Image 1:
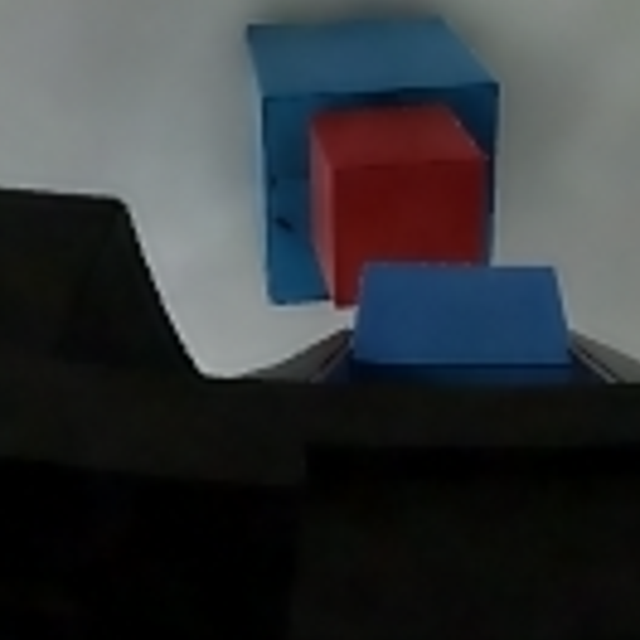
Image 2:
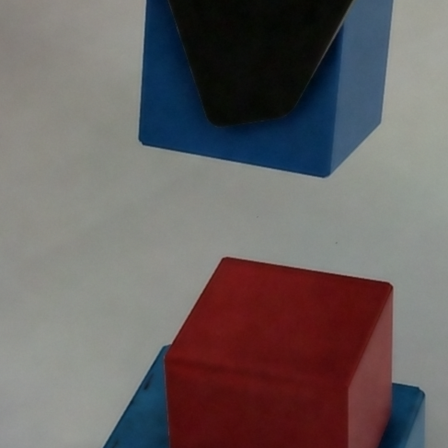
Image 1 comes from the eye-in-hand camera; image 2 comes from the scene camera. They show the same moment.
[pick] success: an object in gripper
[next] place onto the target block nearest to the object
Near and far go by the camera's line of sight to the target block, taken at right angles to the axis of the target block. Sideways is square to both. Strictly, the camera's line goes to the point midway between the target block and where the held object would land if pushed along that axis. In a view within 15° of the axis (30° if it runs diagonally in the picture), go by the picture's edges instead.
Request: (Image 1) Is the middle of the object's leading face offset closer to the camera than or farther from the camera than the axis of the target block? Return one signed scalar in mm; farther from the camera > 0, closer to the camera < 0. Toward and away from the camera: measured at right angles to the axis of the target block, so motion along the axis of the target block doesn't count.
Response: 1.8
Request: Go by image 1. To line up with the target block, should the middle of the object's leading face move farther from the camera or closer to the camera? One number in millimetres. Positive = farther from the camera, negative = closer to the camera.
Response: -1.8
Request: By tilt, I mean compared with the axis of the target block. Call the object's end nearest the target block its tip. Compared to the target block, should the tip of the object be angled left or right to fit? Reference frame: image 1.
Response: Left.
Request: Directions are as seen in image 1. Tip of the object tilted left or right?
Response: Right
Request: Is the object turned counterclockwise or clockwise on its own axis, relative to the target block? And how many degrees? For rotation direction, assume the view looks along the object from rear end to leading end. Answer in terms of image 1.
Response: Clockwise, 1°
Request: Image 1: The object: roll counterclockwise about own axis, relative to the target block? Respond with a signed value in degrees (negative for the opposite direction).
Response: -1
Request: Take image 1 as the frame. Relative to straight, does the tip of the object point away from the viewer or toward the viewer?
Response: away
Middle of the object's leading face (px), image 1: [456, 342]
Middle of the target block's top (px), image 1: [410, 235]
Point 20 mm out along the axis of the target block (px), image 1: [436, 289]
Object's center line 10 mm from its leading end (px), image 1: [456, 376]
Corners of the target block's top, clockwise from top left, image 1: [330, 167], [488, 155], [483, 296], [334, 311]
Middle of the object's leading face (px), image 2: [263, 135]
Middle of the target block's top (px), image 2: [281, 317]
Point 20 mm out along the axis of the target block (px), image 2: [278, 213]
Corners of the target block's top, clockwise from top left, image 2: [222, 253], [395, 280], [347, 388], [160, 356]
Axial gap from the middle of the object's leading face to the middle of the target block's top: 33.7 mm
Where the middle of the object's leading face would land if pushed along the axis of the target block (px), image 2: [270, 315]
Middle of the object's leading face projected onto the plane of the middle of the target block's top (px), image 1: [409, 245]
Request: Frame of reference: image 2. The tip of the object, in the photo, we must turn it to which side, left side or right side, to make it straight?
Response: right
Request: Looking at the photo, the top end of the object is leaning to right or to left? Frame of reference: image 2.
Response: right
